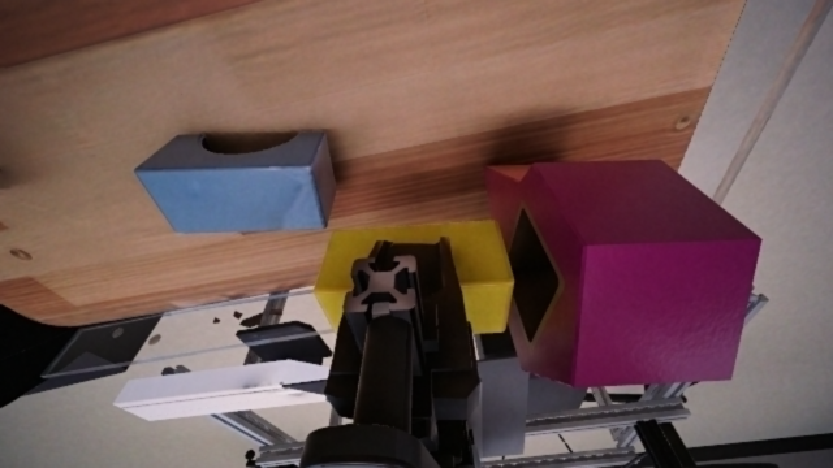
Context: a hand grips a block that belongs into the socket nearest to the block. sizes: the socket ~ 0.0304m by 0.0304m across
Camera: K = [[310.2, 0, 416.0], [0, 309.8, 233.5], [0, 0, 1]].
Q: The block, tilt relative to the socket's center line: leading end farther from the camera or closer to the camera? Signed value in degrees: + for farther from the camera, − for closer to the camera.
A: -6
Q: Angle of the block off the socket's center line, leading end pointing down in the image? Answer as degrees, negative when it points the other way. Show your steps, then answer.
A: Leading end at (502, 275)
50 mm back along its center line: (361, 282)
If it were straight, that would be at (358, 281)
The difference has a component of 1.9 px down in the image
At about 2.87 px/mm, that's 1.9 / 2.87 = 0.7 mm
Its back end leans asin(0.7 / 50) = 1° that way, so its leading end points up in the image
Final answer: -1
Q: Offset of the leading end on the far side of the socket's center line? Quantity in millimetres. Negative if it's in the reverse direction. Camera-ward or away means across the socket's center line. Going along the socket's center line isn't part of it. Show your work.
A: Leading end at (502, 275), socket at (526, 274)
Gap along the axis ≈ 3.7 mm
Pushed straight in, it lands at (512, 275)
Its miss has a component of 13.3 px farther from the camera
Scale that way ≈ 1.07 px/mm
Offset = 13.3 / 1.07 = 12.4 mm
Final answer: 12.4
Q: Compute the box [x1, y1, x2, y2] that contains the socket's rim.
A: [504, 205, 560, 345]
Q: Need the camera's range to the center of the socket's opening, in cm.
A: 10.3 cm
